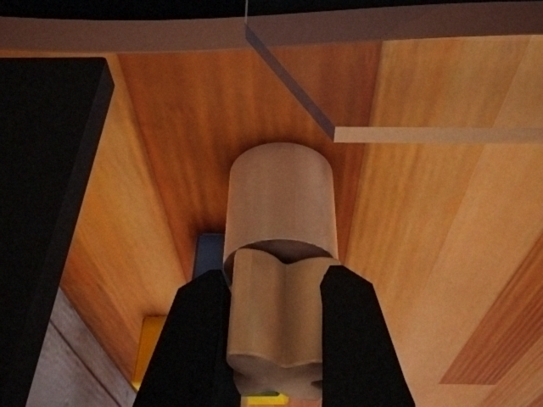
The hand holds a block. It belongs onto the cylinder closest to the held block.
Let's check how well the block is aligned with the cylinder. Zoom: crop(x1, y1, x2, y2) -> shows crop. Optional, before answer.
crop(140, 170, 370, 400)
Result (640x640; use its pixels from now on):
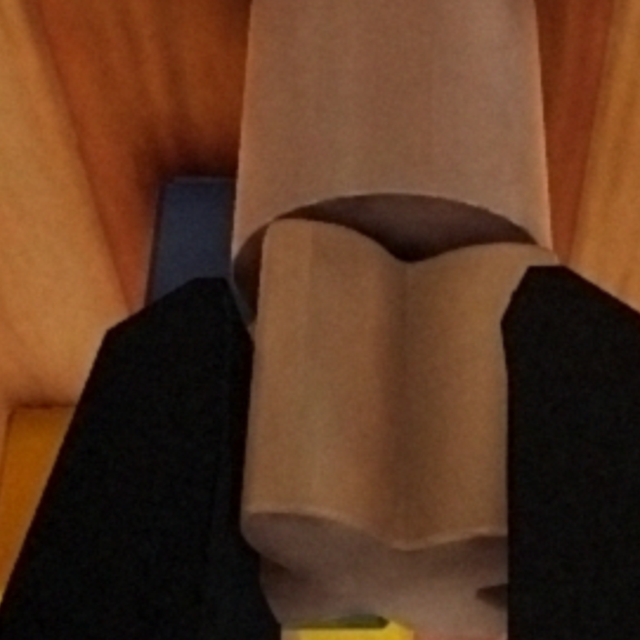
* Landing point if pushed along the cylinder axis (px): x=391, y=277
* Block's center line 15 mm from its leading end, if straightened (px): x=389, y=463
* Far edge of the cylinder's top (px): x=390, y=354
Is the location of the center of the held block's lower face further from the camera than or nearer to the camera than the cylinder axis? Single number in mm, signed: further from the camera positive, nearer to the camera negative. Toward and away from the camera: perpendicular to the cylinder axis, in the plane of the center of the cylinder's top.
-0.8
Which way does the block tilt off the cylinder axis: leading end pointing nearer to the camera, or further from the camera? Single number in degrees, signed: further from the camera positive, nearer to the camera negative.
1
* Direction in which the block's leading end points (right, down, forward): [0.03, -0.79, 0.61]
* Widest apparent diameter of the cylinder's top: 322 px
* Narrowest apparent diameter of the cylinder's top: 159 px
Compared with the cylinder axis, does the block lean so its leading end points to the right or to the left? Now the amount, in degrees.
1° right
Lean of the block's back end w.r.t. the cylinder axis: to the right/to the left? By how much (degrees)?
1° left
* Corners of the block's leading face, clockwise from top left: x=268, y=210, x=564, y=245, x=494, y=379, x=237, y=352
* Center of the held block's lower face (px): x=390, y=301
